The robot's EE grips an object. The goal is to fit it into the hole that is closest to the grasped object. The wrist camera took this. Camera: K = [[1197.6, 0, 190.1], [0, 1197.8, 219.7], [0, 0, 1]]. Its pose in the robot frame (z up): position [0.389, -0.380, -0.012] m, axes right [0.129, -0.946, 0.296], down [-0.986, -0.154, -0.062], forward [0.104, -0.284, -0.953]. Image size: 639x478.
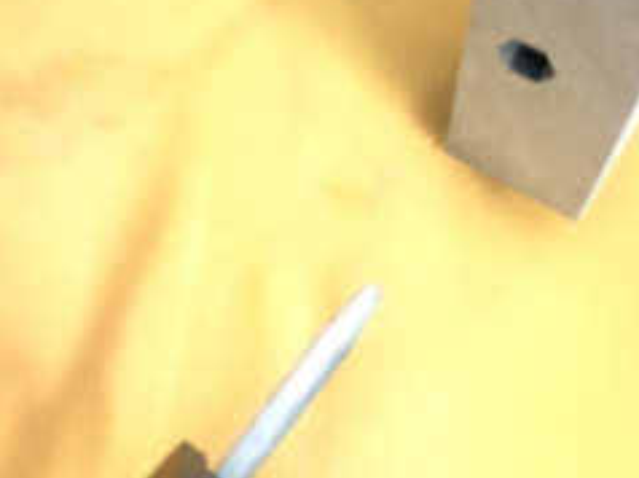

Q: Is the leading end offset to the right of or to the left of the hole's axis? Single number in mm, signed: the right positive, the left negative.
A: -0.8
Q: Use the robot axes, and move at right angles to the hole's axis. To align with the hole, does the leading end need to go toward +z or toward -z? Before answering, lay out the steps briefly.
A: Move to the right ≈ 0.8 mm, along [-0.43, -0.83, 0.37]
Move away from the viewer ≈ -7.3 mm, along [-0.17, -0.33, -0.93]
z: 0.8 × 0.37 + -7.3 × -0.93 = 7.1 mm
Answer: +z
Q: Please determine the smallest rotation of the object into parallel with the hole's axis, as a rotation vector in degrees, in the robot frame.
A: [6, 11, 1]
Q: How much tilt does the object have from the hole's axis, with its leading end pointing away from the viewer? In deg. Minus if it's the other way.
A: -11
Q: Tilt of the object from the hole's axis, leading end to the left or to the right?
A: right
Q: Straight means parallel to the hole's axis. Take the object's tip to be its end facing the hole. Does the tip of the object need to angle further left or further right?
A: Further left
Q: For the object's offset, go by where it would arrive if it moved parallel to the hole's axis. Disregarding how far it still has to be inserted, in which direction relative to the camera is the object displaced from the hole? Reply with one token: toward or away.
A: away
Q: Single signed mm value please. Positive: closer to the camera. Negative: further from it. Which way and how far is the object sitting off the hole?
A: -7.3
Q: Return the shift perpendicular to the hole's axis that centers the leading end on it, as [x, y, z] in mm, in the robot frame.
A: [0.9, 1.7, 7.1]
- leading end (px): x=374, y=288
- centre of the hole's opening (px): x=525, y=61
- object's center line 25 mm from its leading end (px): x=250, y=449
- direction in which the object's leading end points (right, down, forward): [0.61, -0.79, 0.02]
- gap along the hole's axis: 32.7 mm
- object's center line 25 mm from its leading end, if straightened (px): x=265, y=461
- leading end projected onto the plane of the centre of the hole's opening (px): x=505, y=81
